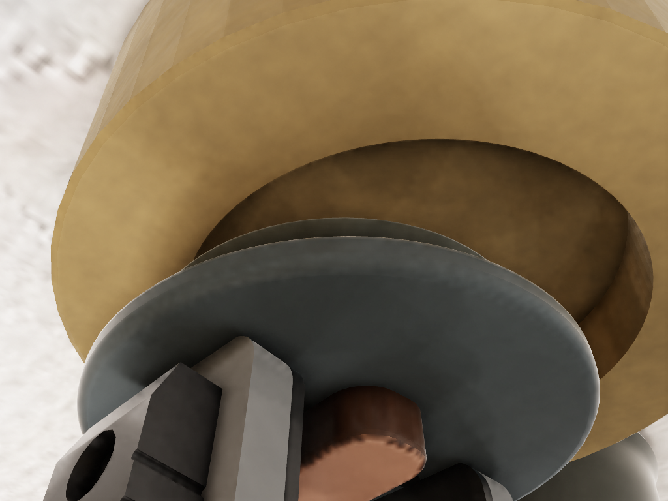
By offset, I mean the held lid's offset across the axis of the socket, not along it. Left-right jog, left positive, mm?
-10.8 mm

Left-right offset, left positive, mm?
10.8 mm

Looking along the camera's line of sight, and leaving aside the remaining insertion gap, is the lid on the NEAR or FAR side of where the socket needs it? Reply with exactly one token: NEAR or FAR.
NEAR
